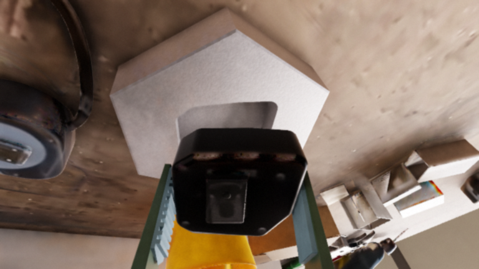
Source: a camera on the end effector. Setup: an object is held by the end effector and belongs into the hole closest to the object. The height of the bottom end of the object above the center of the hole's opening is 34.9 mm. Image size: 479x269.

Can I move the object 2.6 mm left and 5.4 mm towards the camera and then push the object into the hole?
Not yet. That move goes the wrong way. Tilt the object's tail end 8° right and 15° away from the camera, pivoting on its leading end. Move the object 2.6 mm left and 5.4 mm away from the camera. Then push it straight in.
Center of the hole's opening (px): [225, 137]
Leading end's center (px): [235, 168]
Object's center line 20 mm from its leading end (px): [235, 190]
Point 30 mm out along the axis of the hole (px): [231, 167]
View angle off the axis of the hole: 48°
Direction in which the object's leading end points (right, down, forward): [-0.01, -0.55, 0.83]
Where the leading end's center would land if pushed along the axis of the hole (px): [228, 132]
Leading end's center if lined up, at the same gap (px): [232, 173]
